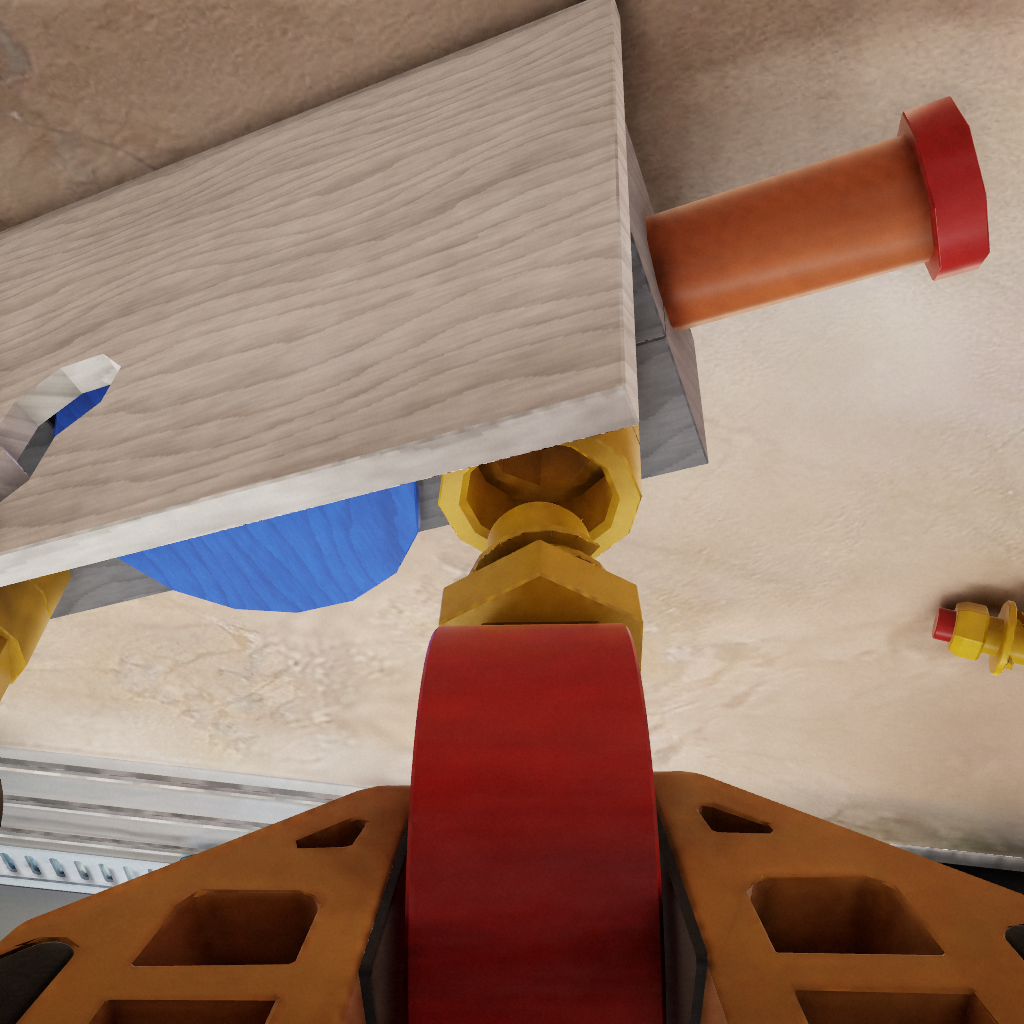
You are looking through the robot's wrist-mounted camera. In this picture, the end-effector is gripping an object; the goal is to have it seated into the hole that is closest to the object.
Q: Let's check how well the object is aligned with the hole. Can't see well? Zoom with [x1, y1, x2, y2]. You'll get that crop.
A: [180, 320, 770, 910]
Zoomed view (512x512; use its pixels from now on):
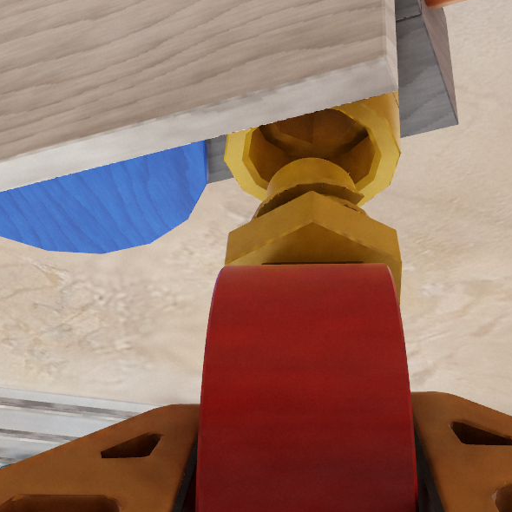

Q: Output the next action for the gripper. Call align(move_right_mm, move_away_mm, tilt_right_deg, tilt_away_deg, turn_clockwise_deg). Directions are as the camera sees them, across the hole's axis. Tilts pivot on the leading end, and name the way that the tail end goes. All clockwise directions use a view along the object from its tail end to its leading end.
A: align(-0.4, -3.8, -2, 14, 0)
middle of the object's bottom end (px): (311, 191)
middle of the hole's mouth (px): (311, 157)
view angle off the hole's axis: 44°
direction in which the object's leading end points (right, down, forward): [0.01, -0.51, 0.86]
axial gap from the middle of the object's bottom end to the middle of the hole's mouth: 4.2 mm
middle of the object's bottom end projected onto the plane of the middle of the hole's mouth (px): (312, 173)
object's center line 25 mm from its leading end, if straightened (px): (304, 314)
